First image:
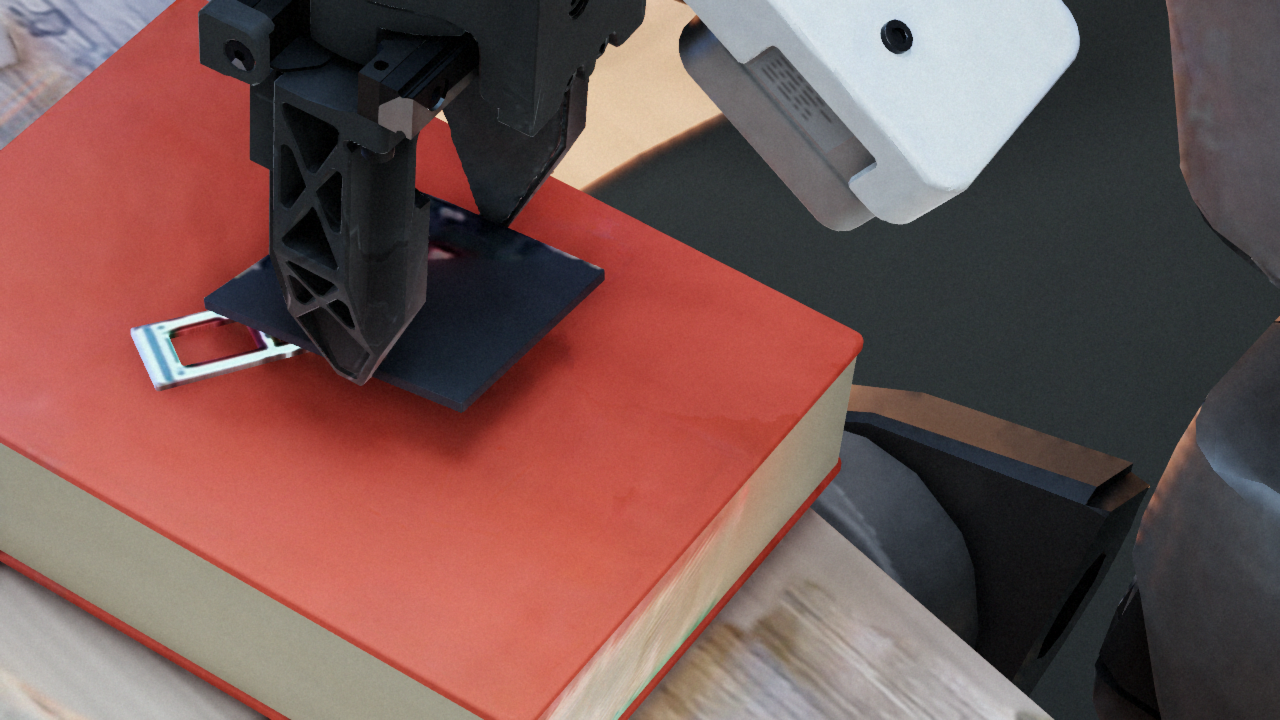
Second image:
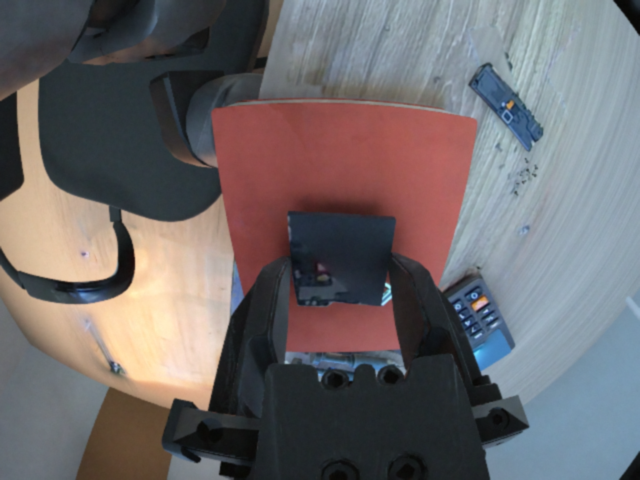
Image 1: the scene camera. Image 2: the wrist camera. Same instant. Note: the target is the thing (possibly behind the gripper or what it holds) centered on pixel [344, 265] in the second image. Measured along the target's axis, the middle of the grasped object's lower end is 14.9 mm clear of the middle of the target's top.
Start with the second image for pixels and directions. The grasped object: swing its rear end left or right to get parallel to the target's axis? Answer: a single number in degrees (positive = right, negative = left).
0.7
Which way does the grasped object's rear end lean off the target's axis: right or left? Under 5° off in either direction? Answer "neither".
neither
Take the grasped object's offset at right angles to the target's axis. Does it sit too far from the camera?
No.
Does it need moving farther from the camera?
Yes.
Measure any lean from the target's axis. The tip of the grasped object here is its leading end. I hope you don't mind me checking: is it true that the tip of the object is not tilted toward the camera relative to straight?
No
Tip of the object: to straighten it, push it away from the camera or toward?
Away
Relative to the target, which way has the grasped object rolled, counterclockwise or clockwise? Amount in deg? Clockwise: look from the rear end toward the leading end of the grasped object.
0.7° clockwise
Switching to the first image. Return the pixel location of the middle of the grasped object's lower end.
[405, 293]
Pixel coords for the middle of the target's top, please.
[341, 328]
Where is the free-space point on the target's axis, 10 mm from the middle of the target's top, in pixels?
[342, 292]
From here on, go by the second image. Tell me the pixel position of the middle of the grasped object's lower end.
[342, 264]
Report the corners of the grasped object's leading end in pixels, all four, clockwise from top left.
[287, 210], [402, 212], [379, 302], [295, 303]
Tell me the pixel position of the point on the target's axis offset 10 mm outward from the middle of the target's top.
[345, 277]
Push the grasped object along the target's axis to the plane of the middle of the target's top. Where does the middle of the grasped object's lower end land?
[339, 246]
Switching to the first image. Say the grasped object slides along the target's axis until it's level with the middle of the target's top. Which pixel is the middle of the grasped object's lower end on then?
[402, 347]
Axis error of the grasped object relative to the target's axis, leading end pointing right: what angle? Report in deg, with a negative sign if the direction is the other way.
5.6
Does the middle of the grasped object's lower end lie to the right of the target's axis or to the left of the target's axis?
Right
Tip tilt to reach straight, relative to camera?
3.5° away from the camera.
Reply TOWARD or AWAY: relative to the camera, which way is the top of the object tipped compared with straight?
AWAY
